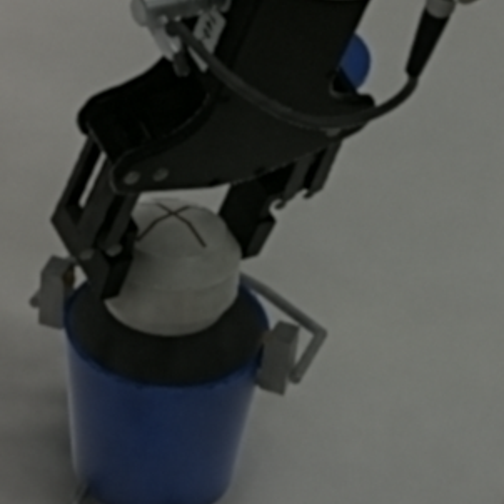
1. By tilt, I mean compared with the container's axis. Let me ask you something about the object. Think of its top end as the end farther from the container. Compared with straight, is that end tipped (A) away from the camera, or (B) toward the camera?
A
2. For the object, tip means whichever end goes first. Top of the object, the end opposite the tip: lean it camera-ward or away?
Camera-ward
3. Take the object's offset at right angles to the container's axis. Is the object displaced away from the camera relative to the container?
Yes
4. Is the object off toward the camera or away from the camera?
away from the camera
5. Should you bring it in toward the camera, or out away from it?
In toward the camera
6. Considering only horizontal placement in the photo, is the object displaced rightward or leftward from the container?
It's displaced leftward.
